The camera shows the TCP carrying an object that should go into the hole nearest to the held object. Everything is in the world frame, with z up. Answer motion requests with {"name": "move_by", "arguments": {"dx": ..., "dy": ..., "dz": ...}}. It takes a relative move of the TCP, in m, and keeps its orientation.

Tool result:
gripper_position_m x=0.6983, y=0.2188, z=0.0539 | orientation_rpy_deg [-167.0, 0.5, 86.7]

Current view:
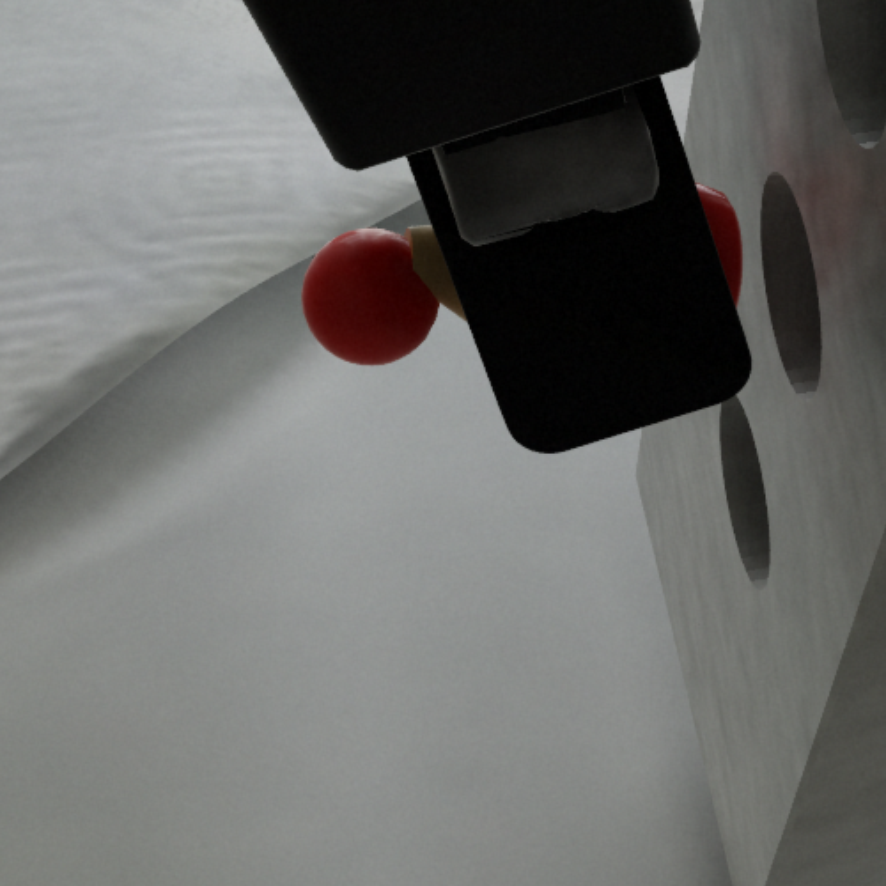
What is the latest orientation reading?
[-167.0, 0.5, 86.7]

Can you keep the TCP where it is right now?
{"name": "move_by", "arguments": {"dx": 0.0000, "dy": 0.0000, "dz": 0.0000}}
